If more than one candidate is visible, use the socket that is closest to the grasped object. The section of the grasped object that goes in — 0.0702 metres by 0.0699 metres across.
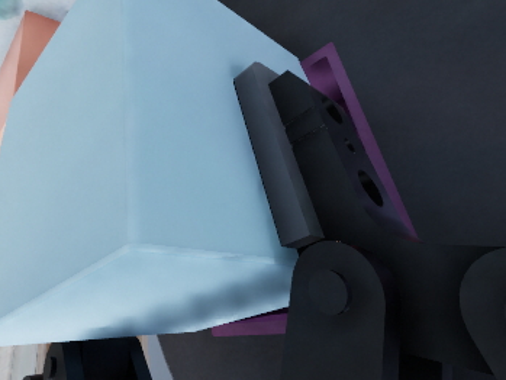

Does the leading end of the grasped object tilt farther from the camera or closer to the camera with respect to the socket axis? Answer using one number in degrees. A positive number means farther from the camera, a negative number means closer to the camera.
2
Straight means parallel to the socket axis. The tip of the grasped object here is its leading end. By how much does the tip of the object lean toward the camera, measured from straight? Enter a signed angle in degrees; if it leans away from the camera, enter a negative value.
-2°
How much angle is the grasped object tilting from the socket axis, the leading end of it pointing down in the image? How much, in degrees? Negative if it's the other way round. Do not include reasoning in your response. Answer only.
6
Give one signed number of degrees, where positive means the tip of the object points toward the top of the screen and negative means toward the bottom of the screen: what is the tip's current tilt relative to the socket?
-6
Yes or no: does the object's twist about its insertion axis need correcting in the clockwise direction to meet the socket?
Yes
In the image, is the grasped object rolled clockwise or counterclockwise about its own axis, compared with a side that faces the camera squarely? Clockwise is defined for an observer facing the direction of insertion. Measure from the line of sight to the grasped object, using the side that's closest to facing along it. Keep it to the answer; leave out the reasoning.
counterclockwise
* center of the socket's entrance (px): [269, 196]
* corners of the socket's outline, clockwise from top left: [192, 143], [326, 54], [431, 309], [217, 324]
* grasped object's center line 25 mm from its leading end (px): [192, 176]
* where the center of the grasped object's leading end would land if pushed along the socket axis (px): [270, 195]
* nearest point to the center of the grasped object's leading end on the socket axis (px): [246, 194]
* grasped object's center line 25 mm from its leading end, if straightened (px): [189, 185]
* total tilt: 6°
